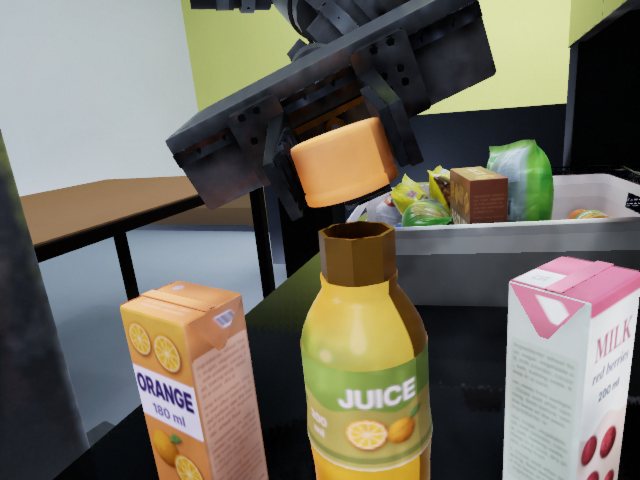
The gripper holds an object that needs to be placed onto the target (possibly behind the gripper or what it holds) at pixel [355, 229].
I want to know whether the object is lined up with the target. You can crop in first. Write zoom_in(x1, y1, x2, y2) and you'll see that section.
zoom_in(270, 100, 450, 280)
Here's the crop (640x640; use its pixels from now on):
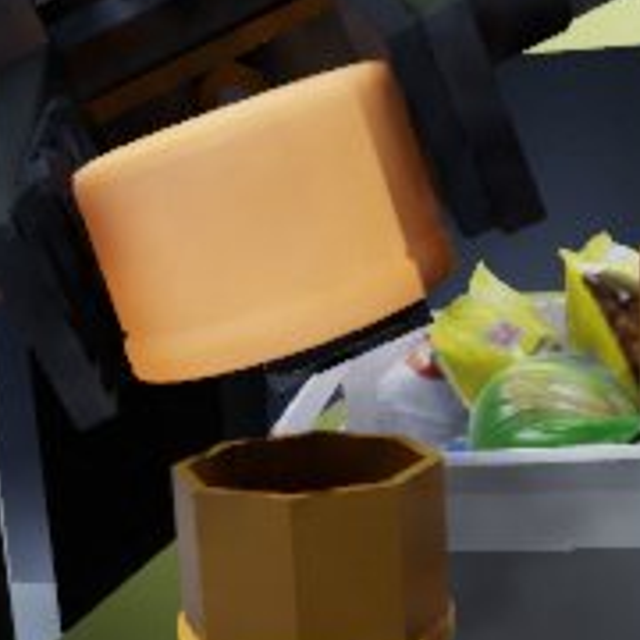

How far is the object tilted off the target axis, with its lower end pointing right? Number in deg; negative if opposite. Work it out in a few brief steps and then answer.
Lower end at [293, 316]
10 mm back along its center line: [258, 212]
If it were straight, that would be at [286, 206]
The difference has a component of 27.8 px left
At about 11.14 px/mm, that's 27.8 / 11.14 = 2.5 mm
Its top leans asin(2.5 / 10) = 14° that way, so its lower end points right
Answer: 14
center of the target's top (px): [303, 460]
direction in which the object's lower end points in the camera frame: [0.34, 0.90, 0.27]
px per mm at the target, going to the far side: 2.7
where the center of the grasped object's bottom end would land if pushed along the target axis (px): [303, 461]
